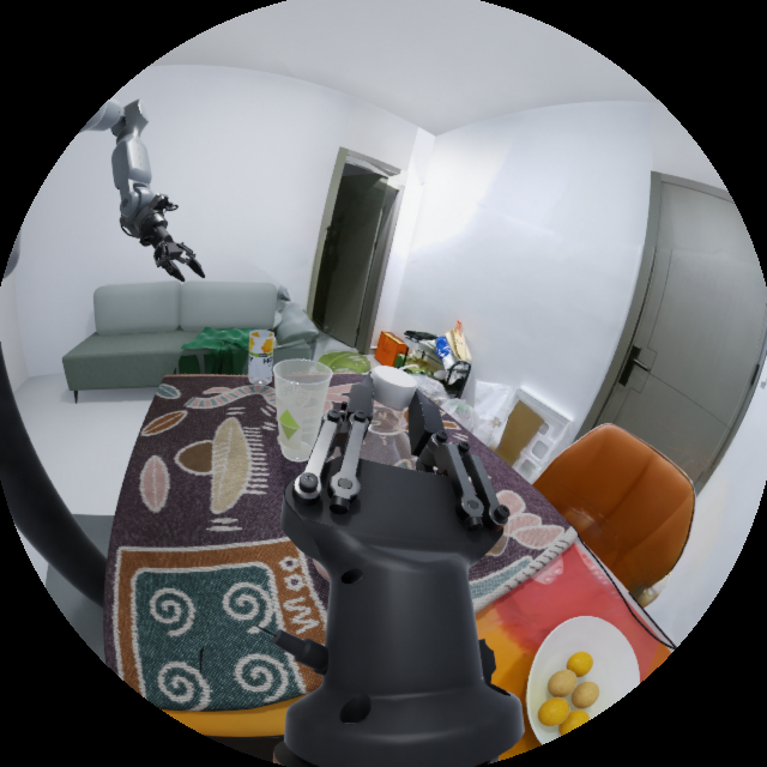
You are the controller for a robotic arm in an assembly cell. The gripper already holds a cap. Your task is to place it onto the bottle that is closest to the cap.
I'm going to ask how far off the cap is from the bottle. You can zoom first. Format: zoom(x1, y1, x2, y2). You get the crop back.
zoom(330, 350, 450, 470)
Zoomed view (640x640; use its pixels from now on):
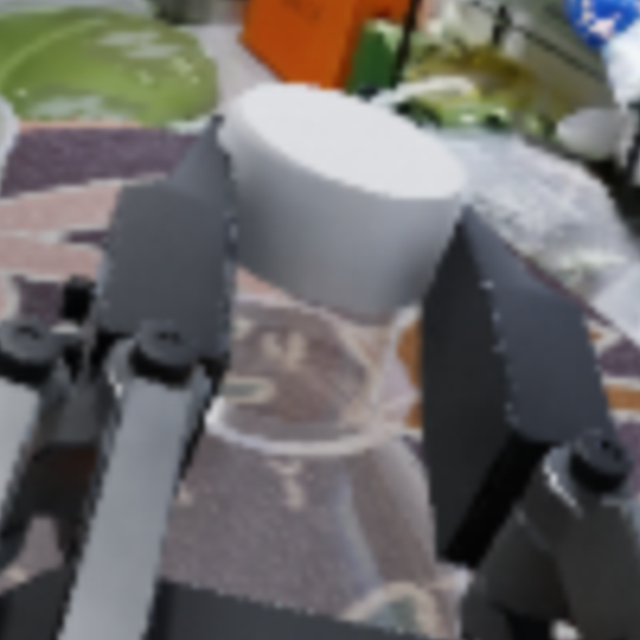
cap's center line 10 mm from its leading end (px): (339,176)
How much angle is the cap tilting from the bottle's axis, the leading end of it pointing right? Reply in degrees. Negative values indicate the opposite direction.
-6.7
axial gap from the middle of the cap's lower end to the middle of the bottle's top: 16.5 mm
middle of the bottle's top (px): (281,359)
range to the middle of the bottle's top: 19.5 cm
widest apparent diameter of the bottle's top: 275 px
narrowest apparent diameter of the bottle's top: 142 px
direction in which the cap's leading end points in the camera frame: [-0.32, 0.86, 0.38]
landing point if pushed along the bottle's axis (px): (287,348)
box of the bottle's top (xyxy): [144, 289, 414, 441]
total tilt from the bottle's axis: 6.9 deg
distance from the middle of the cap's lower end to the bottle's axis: 3.2 mm
